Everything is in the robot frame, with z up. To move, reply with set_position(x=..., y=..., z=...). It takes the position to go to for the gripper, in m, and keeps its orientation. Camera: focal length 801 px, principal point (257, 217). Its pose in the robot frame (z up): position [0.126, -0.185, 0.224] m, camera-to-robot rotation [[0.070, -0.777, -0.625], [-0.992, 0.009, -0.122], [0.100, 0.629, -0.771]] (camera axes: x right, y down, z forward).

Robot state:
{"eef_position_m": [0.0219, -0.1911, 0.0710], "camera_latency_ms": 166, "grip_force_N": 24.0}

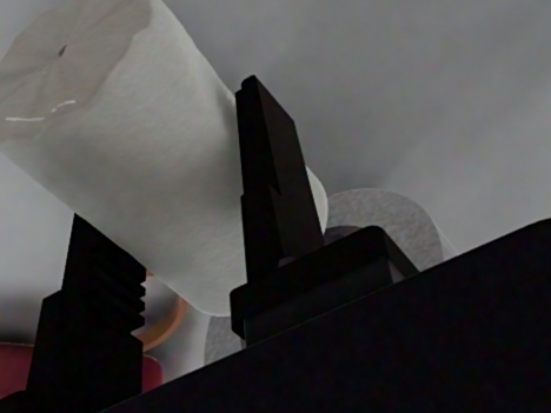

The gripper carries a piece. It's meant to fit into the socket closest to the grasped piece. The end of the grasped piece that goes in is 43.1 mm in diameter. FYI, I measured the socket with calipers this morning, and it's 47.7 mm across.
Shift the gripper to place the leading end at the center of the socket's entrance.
set_position(x=0.0009, y=-0.2084, z=0.0711)
